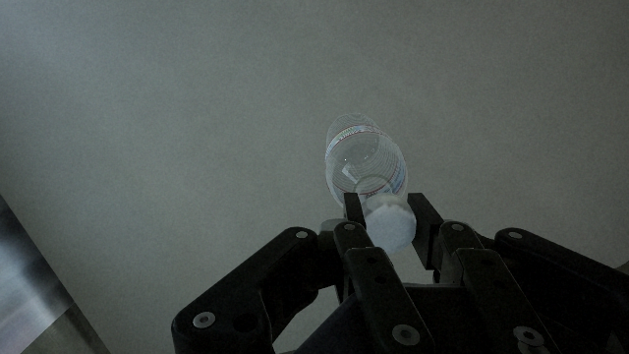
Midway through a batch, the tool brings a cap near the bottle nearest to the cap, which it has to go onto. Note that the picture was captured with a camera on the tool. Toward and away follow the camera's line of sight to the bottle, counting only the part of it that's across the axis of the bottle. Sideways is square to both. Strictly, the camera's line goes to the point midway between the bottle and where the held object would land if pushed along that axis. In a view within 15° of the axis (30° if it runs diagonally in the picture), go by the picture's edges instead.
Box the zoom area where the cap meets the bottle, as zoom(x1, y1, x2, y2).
zoom(290, 130, 440, 280)
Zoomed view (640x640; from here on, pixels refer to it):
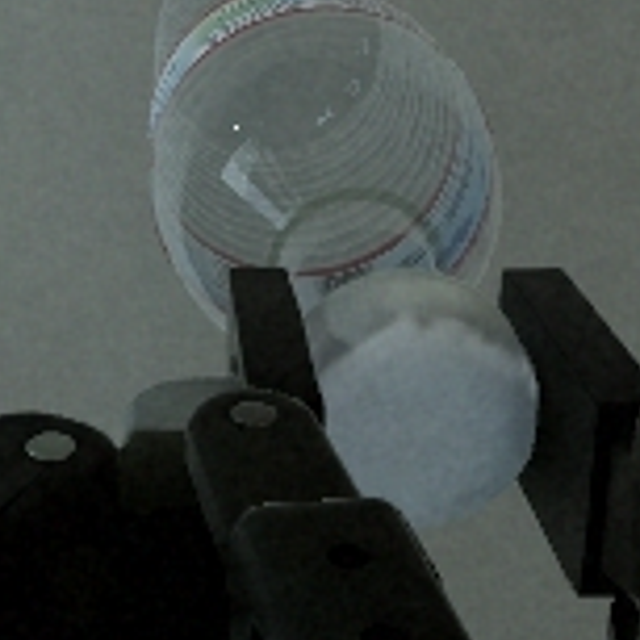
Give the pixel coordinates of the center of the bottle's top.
x=365, y=299
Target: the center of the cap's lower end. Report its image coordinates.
x=398, y=378
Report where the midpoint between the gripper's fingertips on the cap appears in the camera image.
x=388, y=336
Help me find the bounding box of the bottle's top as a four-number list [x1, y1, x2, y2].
[289, 227, 443, 369]
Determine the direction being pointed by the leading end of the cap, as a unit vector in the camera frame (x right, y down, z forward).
[0.02, -0.33, 0.94]
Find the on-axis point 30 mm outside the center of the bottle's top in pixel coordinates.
x=400, y=392
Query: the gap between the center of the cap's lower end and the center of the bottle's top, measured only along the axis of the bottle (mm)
39
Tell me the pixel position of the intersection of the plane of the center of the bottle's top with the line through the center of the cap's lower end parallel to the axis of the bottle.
x=353, y=259
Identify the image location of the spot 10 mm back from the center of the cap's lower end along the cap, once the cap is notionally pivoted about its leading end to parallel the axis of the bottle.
x=414, y=418
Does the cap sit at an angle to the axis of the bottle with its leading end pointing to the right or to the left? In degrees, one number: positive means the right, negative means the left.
-1
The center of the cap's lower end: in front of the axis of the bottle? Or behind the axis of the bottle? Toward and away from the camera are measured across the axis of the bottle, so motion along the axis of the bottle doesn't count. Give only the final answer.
In front
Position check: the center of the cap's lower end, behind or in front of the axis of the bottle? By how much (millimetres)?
7 mm in front
